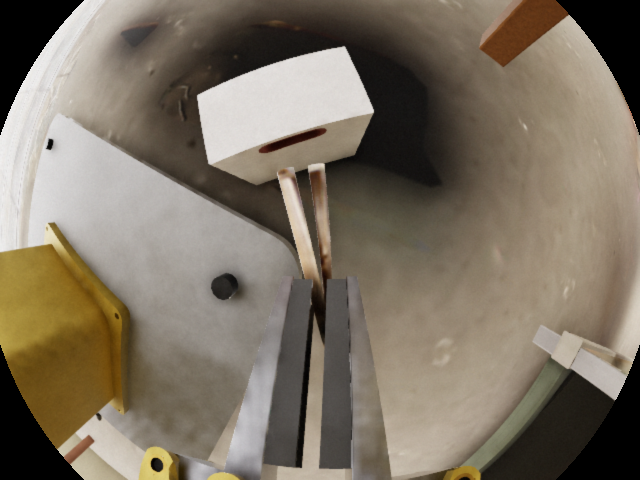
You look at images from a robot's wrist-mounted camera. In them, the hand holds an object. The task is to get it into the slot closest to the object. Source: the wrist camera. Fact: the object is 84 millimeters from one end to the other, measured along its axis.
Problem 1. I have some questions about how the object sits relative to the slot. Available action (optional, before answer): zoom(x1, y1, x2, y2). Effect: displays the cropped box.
zoom(200, 80, 450, 330)
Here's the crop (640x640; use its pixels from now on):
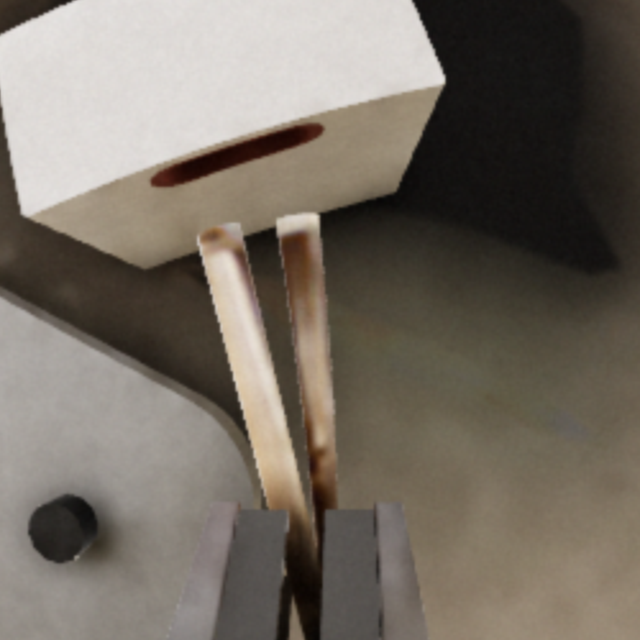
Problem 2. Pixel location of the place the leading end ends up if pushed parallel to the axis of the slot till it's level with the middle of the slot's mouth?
(237, 159)
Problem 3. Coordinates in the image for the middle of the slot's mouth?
(236, 155)
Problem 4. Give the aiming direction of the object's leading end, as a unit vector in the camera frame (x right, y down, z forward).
[-0.18, -0.98, 0.03]
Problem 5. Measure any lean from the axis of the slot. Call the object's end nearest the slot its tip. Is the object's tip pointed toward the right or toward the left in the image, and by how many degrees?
Toward the right, 6°
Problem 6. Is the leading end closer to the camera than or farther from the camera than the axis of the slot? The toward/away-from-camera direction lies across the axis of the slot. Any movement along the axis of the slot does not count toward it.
farther
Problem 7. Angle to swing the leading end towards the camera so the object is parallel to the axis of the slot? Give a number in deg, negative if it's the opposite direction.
7
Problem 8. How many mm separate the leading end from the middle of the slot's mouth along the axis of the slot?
12.3 mm
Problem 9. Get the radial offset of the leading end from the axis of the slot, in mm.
2.1 mm
